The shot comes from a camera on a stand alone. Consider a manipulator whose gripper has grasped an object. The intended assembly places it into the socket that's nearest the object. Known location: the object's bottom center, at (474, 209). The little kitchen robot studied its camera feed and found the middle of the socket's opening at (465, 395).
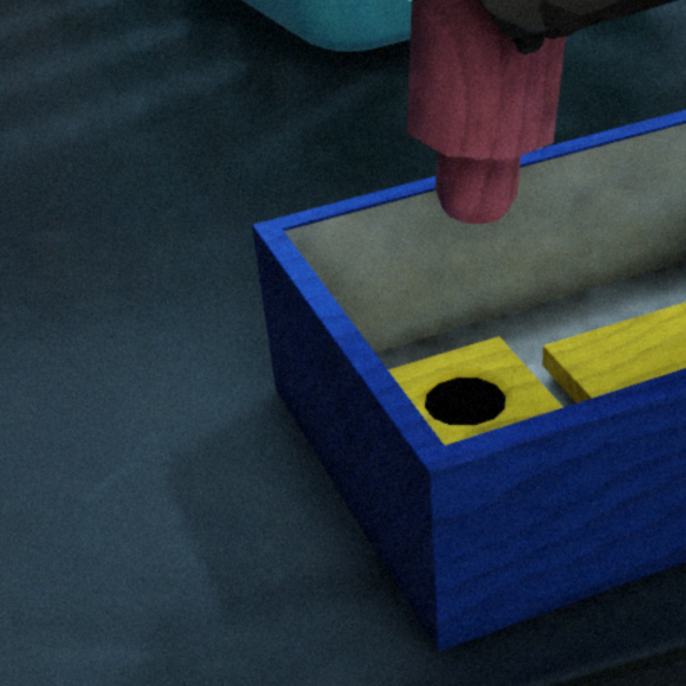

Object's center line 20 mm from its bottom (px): (486, 52)
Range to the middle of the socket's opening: 17.8 cm
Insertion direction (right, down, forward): [0.07, 0.74, 0.66]
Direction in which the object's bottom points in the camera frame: [-0.01, 0.74, 0.67]
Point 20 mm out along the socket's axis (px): (462, 272)
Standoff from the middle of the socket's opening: 29 mm
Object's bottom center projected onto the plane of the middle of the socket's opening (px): (477, 396)

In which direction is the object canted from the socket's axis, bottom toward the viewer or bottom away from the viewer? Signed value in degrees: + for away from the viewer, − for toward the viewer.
0.3

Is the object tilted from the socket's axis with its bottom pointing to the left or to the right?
Left

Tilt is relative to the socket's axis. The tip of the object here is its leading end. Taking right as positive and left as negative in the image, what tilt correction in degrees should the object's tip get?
4.6°
